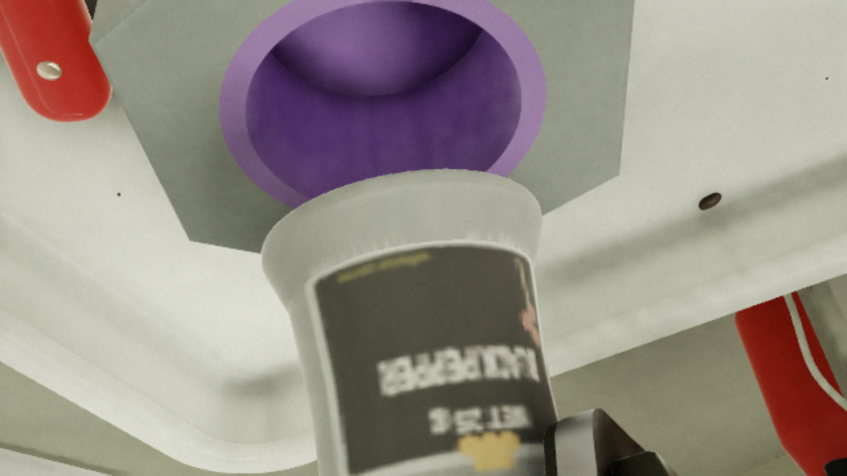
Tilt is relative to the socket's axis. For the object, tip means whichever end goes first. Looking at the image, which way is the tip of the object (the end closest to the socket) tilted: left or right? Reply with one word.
left

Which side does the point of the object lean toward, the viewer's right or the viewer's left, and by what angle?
The viewer's left, 3°

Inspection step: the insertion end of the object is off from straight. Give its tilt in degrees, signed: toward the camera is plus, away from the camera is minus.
16°

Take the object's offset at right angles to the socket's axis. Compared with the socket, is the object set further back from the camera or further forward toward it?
Further back

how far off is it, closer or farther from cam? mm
farther, 6.9 mm
